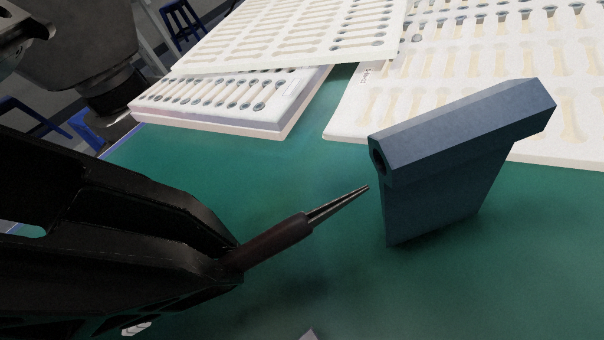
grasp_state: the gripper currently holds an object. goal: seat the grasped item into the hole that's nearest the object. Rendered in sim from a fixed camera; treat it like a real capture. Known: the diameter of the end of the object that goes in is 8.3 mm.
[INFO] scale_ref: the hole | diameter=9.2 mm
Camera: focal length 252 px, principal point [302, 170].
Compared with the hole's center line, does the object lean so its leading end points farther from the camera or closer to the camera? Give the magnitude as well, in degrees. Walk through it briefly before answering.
If it were straight, the object would be seen about 79° from end-on
It's seen about 91° from end-on
Its back end leans 91 - 79 = 12° farther from the camera, so its leading end points closer to the camera
Answer: 12 deg closer
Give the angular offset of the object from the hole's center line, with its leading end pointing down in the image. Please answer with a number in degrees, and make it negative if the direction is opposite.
-9
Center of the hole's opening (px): [379, 162]
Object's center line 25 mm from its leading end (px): [302, 224]
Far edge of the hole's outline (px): [376, 164]
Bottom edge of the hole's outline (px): [385, 176]
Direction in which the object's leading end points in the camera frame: [0.83, -0.52, -0.20]
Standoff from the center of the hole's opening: 5.5 mm
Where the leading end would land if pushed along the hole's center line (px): [385, 179]
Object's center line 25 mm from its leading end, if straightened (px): [294, 215]
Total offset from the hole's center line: 6.0 mm
